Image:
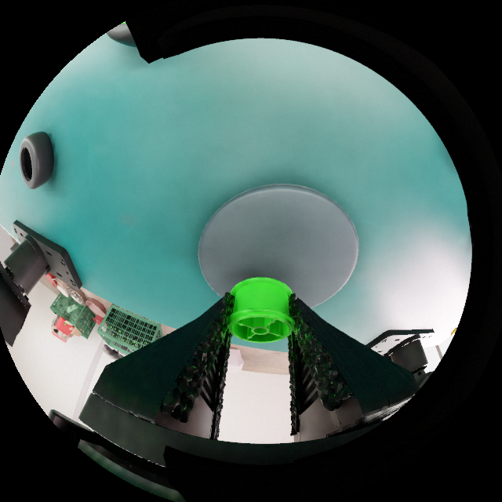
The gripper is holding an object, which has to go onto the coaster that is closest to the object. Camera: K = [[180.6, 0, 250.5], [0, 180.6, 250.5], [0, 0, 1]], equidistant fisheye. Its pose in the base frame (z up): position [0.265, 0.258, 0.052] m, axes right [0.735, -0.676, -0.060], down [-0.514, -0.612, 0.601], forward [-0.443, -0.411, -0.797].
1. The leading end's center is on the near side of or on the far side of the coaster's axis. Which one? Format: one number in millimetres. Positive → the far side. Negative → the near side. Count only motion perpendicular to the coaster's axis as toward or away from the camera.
3.2
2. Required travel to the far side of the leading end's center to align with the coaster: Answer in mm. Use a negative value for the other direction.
-3.2
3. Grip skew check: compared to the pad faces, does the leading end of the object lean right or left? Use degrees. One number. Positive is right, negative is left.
0.6
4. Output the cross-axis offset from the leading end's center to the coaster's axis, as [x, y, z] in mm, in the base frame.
[11.1, -4.3, 0.0]
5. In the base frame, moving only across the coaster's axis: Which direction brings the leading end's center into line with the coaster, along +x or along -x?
+x
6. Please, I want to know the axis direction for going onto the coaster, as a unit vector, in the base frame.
[0.00, 0.00, -1.00]
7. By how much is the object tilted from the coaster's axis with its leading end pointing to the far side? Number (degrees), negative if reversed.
-1.1
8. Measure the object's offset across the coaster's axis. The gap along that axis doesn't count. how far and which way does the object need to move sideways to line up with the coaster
11.4 mm right
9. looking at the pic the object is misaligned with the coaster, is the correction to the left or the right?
to the right
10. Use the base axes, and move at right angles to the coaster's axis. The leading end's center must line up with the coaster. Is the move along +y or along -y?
-y
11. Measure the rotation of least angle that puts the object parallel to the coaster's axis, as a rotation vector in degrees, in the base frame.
[-1, 1, 0]
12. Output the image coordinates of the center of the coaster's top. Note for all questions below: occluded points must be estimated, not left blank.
[280, 271]
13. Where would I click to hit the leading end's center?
[261, 296]
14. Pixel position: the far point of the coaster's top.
[279, 309]
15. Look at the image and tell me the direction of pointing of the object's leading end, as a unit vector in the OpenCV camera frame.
[0.07, -0.62, 0.78]
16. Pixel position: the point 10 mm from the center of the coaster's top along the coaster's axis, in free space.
[281, 284]
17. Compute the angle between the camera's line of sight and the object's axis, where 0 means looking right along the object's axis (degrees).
52.5
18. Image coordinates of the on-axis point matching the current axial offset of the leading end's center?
[282, 291]
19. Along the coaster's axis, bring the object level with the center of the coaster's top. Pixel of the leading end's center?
[262, 276]
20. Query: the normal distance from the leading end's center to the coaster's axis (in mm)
11.9
